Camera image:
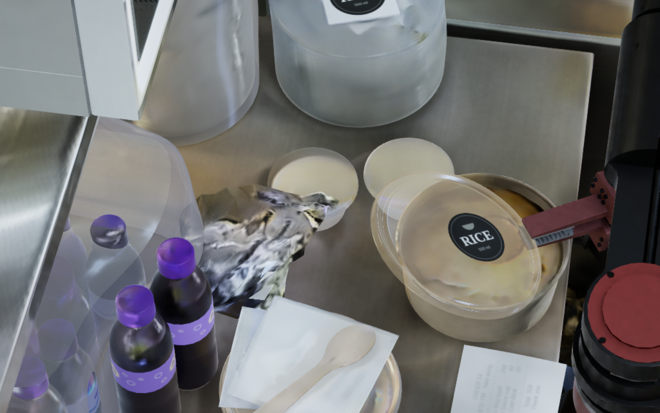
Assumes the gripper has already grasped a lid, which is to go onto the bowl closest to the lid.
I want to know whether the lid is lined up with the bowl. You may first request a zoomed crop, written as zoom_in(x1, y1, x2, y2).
zoom_in(250, 43, 620, 413)
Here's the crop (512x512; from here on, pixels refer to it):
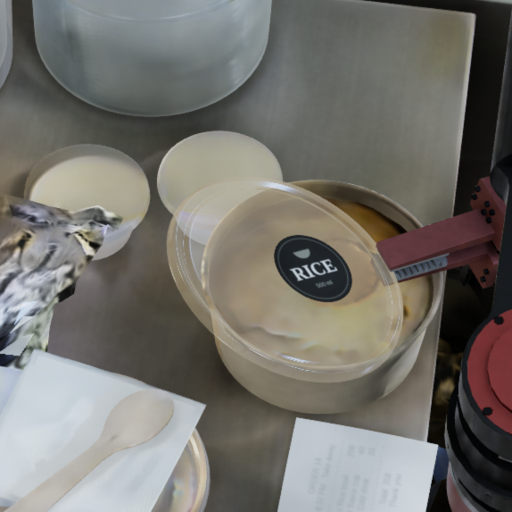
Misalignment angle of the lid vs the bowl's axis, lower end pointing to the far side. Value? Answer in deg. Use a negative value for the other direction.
-7
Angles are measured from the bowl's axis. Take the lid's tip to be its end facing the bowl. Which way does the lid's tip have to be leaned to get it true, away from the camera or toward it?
Away
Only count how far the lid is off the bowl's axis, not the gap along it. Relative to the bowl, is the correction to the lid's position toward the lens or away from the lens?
Away from the lens
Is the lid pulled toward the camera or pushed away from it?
pulled
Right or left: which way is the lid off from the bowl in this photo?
It's off to the left.
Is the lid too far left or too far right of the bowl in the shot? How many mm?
Left, 21.2 mm
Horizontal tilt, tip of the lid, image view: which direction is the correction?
Right
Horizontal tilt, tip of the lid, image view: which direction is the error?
Left
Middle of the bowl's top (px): (322, 271)
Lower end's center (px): (285, 278)
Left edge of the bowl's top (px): (201, 262)
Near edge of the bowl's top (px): (315, 370)
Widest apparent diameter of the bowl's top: 242 px
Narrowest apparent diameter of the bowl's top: 190 px
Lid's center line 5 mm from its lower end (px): (289, 273)
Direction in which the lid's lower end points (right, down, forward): [-0.37, 0.64, 0.68]
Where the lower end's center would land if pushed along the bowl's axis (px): (282, 320)
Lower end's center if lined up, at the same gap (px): (325, 229)
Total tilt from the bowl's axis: 23°
